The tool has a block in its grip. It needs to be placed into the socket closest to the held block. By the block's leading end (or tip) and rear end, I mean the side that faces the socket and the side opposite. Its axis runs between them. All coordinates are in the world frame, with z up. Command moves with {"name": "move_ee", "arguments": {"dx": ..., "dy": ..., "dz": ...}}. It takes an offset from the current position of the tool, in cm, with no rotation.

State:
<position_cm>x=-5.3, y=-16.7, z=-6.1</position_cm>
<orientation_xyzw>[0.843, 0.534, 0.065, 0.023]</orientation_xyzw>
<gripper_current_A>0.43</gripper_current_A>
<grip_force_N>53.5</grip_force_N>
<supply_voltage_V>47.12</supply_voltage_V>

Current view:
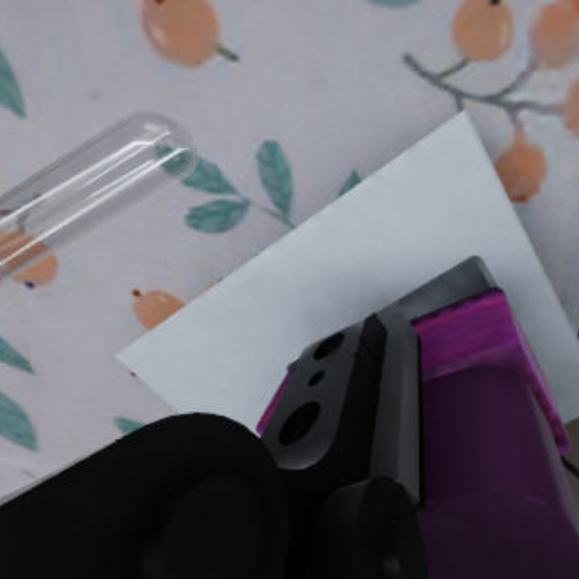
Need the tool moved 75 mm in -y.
{"name": "move_ee", "arguments": {"dx": 0.0, "dy": -7.5, "dz": 0.0}}
